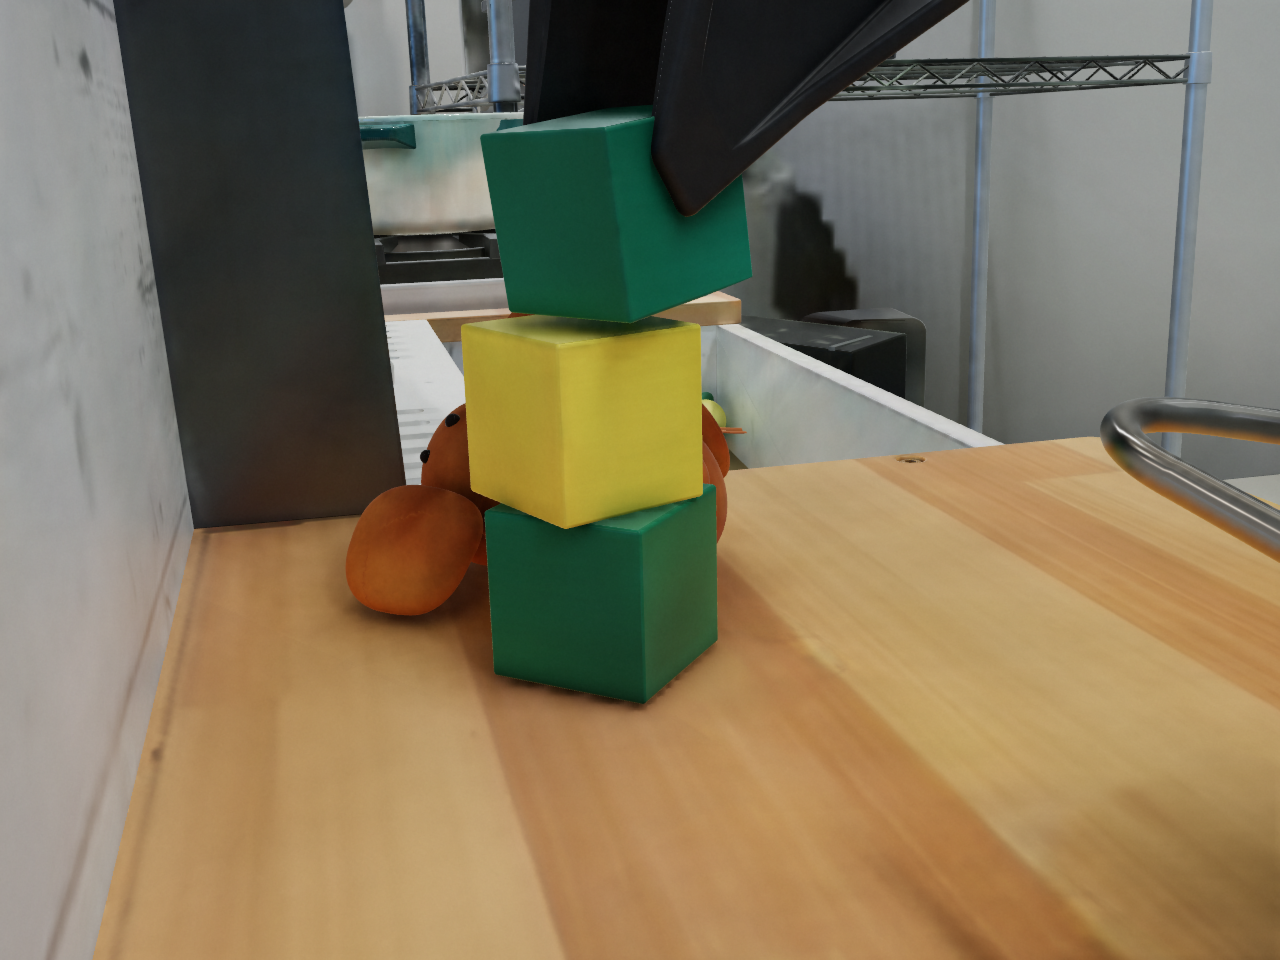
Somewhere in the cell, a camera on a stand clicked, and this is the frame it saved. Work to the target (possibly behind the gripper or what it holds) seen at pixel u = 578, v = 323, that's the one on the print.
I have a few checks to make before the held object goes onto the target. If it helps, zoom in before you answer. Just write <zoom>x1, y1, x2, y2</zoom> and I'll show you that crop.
<zoom>340, 0, 850, 510</zoom>
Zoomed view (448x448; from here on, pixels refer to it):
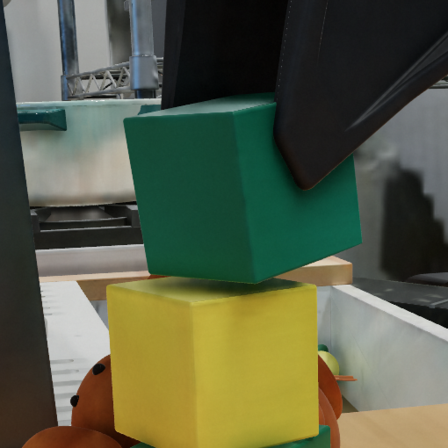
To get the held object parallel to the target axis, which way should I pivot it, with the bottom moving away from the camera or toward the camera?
toward
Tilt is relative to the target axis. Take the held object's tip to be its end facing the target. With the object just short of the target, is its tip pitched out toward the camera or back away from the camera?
Back away from the camera
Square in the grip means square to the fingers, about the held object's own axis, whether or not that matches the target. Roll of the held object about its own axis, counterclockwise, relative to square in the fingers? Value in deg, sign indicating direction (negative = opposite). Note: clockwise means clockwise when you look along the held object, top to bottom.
+2.6
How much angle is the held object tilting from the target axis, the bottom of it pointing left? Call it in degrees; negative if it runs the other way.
-6.2
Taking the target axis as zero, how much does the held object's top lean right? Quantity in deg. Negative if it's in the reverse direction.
-6.2
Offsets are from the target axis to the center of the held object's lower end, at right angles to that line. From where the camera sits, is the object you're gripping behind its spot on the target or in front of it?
Behind
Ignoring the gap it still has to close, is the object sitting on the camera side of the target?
No
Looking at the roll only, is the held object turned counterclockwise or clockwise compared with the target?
counterclockwise
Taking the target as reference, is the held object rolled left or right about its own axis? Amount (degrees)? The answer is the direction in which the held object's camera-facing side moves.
right, 8.6°
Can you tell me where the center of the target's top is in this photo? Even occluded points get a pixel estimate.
[209, 284]
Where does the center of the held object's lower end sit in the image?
[255, 260]
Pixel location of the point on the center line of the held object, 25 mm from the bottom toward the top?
[237, 124]
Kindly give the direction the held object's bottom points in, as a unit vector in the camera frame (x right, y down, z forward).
[0.13, 0.93, 0.34]
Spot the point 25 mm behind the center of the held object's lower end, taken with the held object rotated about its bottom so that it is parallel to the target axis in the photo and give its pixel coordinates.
[251, 123]
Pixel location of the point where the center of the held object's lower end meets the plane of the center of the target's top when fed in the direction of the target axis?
[256, 281]
